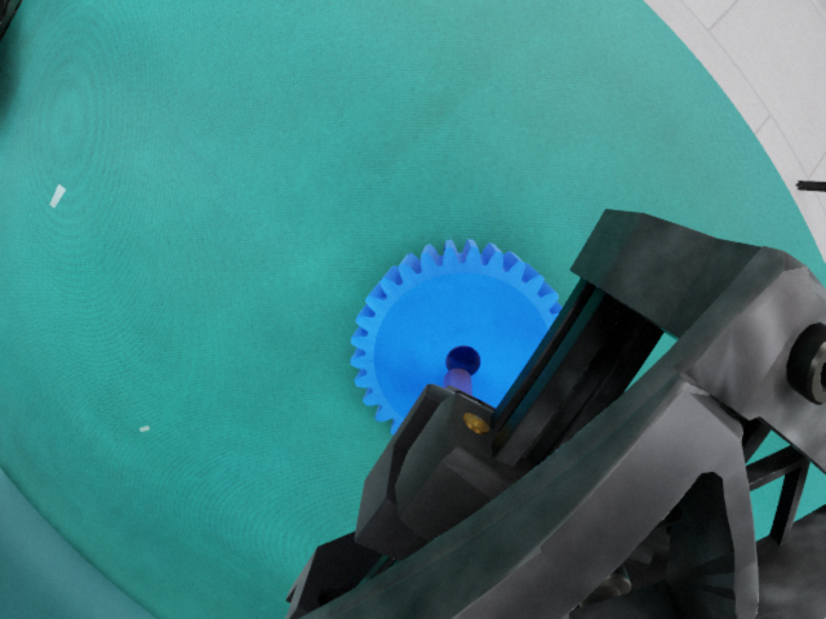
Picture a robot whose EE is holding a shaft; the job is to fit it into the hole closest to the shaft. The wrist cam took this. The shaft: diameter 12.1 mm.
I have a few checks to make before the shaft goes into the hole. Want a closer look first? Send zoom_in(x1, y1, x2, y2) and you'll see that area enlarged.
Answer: zoom_in(380, 310, 510, 440)
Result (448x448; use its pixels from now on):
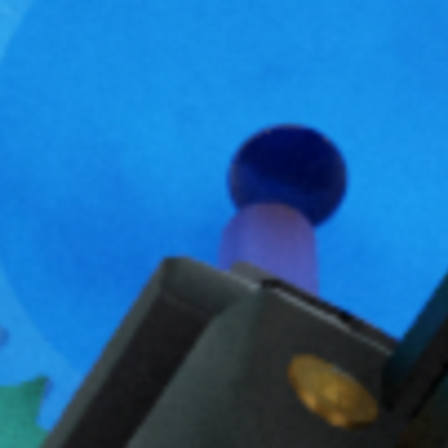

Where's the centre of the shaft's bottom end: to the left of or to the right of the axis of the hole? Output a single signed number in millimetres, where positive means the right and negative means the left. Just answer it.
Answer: -3

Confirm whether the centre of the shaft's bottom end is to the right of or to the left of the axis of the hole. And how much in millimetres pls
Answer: left, 3 mm

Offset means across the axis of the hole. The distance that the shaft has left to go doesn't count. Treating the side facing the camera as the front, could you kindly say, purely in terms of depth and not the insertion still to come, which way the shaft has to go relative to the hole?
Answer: Toward the front

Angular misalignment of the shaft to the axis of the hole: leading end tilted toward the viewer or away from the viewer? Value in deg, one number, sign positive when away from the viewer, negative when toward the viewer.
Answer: 1
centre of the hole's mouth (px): (287, 180)
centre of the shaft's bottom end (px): (268, 245)
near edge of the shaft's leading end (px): (266, 201)
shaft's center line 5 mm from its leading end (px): (267, 262)
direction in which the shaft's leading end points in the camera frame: [0.11, -0.25, 0.96]
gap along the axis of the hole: 2 mm
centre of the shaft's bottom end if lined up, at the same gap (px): (288, 186)
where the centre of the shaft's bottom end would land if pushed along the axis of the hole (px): (268, 240)
